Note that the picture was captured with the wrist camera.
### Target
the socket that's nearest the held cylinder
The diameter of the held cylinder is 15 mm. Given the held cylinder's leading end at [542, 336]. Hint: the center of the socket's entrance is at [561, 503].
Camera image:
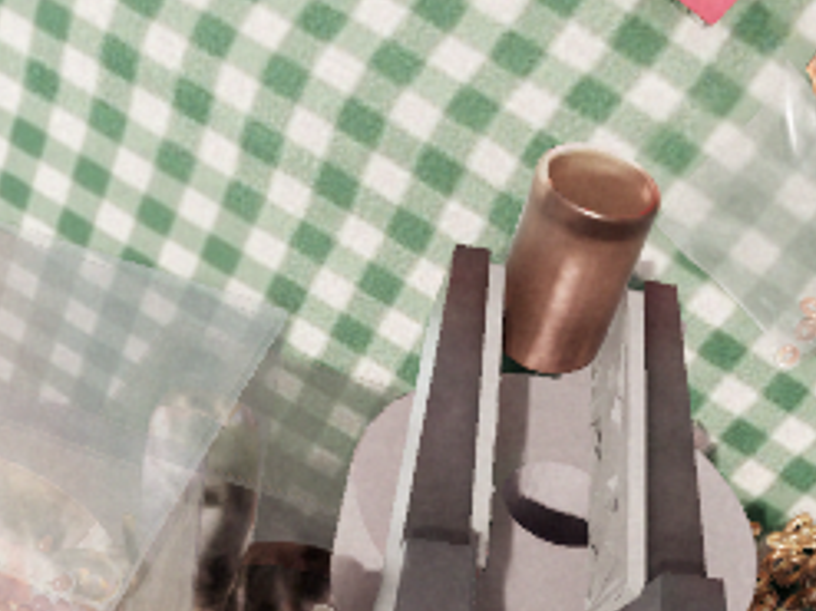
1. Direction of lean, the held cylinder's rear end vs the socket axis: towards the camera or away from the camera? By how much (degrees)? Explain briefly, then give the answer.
If it were straight, the held cylinder would be seen about 57° from end-on
It's seen about 48° from end-on
Its rear end leans 57 - 48 = 9° towards the camera, so its leading end points away from the camera
Answer: 9 degrees towards

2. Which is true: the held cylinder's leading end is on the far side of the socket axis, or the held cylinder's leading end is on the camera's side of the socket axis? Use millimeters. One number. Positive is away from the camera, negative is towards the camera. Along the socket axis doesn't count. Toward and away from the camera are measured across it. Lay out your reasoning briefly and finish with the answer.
Leading end at [542, 336], socket at [561, 503]
Gap along the axis ≈ 29.8 mm
Pushed straight in, it lands at [488, 500]
Its miss has a component of 22.3 px towards the camera
Scale that way ≈ 4.45 px/mm
Offset = 22.3 / 4.45 = 5.0 mm
Answer: -5.0

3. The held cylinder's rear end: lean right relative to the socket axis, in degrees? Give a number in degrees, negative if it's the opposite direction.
2
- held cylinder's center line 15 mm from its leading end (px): [575, 249]
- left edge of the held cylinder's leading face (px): [488, 315]
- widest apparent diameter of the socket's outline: 122 px
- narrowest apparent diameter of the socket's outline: 79 px
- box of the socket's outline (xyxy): [502, 461, 619, 547]
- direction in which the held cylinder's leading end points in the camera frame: [-0.22, 0.69, 0.69]
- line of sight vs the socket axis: 50 degrees
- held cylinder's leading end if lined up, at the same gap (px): [623, 343]
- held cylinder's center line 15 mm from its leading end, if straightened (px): [574, 238]
